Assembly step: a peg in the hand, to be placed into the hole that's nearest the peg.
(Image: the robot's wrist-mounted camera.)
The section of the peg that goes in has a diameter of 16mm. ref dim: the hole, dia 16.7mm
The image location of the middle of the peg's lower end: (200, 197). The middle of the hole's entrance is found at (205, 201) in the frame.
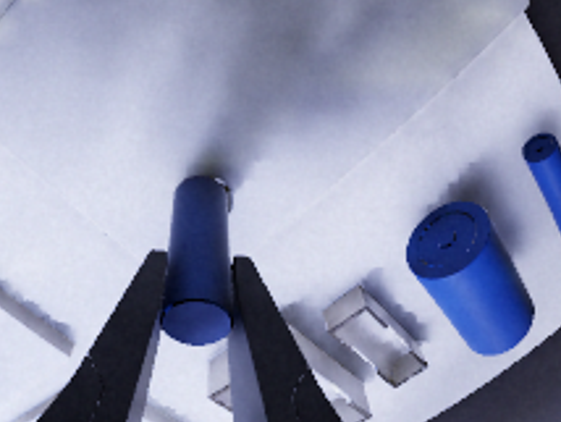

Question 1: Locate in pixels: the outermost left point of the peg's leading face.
(173, 196)
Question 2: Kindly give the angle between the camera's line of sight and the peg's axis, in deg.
34 degrees
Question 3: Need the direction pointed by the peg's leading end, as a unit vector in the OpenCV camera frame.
[0.06, -0.52, 0.85]
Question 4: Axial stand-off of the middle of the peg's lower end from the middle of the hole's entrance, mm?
1.6 mm
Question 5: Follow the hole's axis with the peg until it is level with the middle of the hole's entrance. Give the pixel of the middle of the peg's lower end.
(200, 195)
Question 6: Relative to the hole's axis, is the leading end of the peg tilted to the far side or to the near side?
Near side
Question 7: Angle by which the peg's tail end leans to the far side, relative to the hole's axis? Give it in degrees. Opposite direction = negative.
6
